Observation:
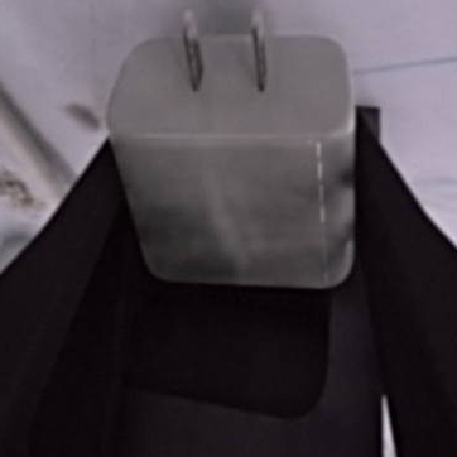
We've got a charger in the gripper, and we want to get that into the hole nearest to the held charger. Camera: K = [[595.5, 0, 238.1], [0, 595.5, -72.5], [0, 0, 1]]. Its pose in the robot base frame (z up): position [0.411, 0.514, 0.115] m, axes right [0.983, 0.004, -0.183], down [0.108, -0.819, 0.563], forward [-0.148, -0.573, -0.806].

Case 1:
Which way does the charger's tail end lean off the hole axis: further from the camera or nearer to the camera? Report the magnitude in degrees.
4° further

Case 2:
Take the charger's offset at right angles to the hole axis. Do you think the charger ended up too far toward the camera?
No

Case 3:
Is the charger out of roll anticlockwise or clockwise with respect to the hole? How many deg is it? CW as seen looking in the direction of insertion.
6° anticlockwise

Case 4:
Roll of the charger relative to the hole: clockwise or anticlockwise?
anticlockwise

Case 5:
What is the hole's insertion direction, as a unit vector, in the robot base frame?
[0.08, -1.00, 0.00]

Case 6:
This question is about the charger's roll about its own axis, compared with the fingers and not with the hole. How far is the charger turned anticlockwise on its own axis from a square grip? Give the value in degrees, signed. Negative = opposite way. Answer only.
-5

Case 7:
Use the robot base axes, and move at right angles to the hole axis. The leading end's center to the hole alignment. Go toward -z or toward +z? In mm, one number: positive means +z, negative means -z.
+18

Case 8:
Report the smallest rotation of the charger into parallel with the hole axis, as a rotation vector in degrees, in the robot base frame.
[4, 0, -2]

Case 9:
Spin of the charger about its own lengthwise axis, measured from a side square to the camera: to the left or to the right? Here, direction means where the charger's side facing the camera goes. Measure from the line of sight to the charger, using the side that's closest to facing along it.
left

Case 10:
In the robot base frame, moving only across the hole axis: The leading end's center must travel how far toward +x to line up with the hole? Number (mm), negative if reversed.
-6

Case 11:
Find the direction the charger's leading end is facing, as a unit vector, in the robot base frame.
[0.11, -0.99, 0.07]
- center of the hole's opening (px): [212, 314]
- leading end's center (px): [250, 230]
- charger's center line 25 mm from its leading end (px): [240, 159]
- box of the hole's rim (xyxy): [88, 233, 330, 417]
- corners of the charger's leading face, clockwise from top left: [165, 178], [346, 182], [353, 293], [141, 283]
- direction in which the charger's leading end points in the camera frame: [0.09, 0.86, 0.50]
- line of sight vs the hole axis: 24°
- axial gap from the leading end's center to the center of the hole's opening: 3 mm
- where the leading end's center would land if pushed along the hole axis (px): [251, 236]
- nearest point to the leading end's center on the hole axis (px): [210, 308]
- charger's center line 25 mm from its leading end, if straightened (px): [242, 166]
